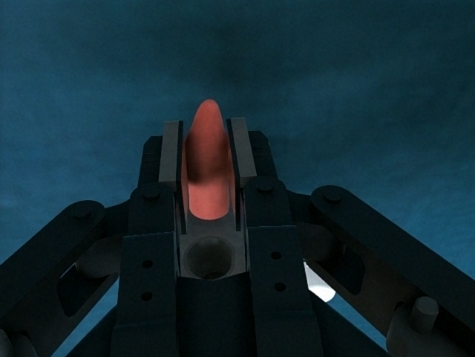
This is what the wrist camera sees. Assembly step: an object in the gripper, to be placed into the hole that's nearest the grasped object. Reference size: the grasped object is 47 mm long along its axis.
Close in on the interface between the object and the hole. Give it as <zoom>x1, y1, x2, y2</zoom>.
<zoom>70, 50, 320, 300</zoom>
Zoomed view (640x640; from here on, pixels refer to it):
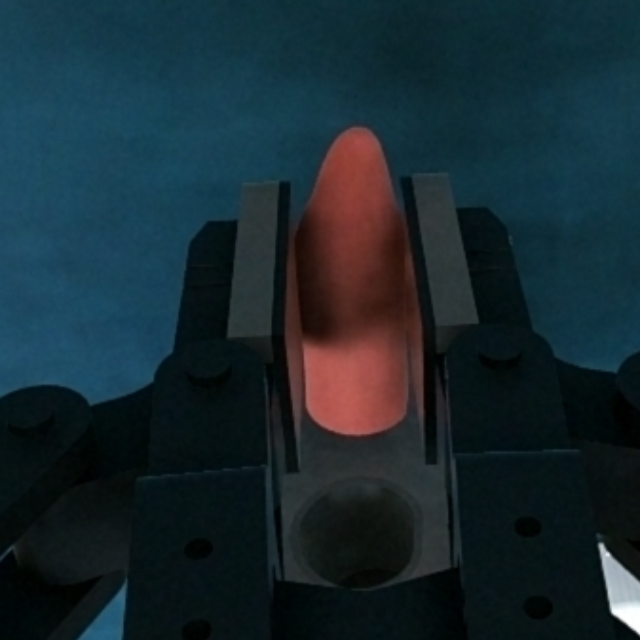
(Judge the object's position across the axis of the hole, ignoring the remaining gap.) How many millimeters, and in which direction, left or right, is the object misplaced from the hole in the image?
3.8 mm, right
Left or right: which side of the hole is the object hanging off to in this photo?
right
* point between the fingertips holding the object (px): [350, 262]
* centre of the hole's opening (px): [358, 535]
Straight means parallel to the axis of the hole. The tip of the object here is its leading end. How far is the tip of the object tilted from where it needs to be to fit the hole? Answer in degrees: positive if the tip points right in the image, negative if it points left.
-5.9°
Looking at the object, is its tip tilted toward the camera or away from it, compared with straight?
toward
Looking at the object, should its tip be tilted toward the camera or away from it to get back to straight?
away
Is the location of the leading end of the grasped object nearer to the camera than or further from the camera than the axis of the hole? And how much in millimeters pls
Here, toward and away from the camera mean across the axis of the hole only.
further, 11.7 mm
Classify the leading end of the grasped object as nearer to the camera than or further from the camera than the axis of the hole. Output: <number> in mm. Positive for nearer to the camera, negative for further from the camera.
-11.7
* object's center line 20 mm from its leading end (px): [354, 293]
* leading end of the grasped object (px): [358, 400]
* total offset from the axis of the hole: 12.3 mm
